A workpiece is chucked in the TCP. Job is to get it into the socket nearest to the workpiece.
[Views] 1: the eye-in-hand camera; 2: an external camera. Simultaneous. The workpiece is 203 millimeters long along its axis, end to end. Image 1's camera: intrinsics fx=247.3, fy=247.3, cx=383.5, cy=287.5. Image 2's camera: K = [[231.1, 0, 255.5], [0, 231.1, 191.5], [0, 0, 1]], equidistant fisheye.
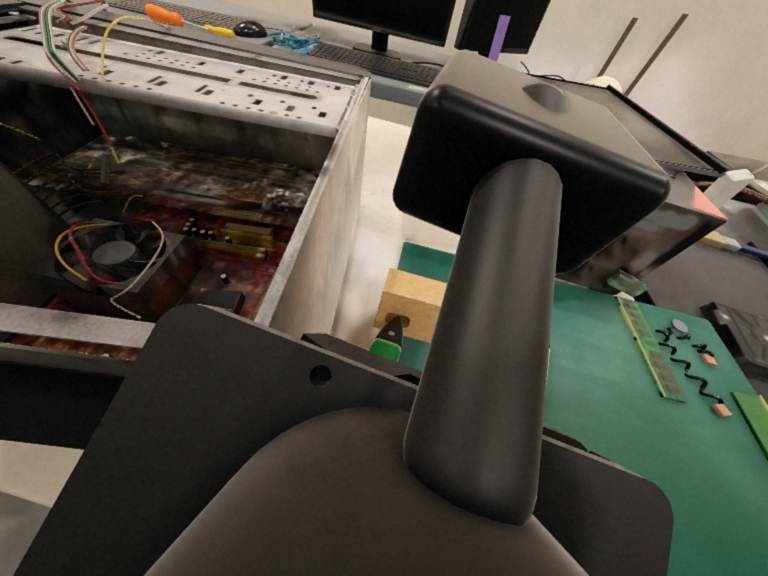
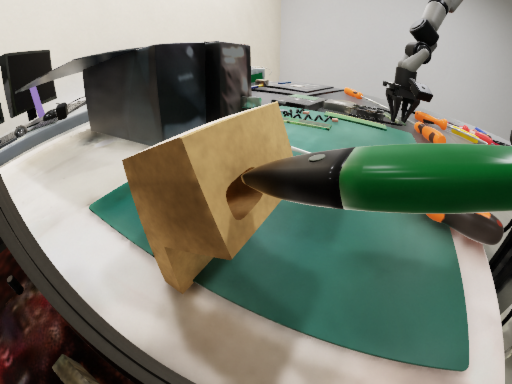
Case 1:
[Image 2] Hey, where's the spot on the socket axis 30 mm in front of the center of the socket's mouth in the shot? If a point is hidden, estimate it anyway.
(328,187)

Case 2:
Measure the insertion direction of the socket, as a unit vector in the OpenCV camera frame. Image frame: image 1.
[0.15, -0.52, 0.84]

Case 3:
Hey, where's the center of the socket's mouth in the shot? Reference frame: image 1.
(397,320)

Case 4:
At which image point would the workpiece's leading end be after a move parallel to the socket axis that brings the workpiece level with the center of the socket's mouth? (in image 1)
(398,315)

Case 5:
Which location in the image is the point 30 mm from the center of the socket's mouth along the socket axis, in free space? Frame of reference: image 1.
(393,344)

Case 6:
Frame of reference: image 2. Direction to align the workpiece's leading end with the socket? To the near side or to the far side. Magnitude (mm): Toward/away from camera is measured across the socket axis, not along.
far side, 2.4 mm

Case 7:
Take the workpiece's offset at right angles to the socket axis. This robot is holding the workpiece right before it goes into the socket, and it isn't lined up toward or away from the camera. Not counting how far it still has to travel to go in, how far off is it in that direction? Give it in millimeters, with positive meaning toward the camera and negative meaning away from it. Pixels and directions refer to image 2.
+2.4 mm

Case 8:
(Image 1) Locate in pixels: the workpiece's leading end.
(398,316)

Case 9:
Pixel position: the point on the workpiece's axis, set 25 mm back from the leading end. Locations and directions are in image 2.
(308,176)

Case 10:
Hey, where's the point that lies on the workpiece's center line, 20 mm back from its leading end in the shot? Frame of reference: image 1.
(393,331)

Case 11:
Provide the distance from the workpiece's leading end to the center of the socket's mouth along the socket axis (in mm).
1.1 mm

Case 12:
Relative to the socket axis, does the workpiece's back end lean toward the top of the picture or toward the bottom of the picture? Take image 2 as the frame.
down

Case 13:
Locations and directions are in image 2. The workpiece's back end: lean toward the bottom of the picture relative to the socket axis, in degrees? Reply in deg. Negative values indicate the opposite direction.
3

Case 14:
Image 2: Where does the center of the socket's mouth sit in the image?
(246,192)

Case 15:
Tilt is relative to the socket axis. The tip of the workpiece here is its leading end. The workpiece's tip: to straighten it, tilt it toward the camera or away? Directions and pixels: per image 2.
Toward, by 7°.

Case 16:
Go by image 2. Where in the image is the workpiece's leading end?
(243,178)

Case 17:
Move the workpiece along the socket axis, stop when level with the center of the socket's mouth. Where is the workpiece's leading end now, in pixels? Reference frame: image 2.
(241,178)
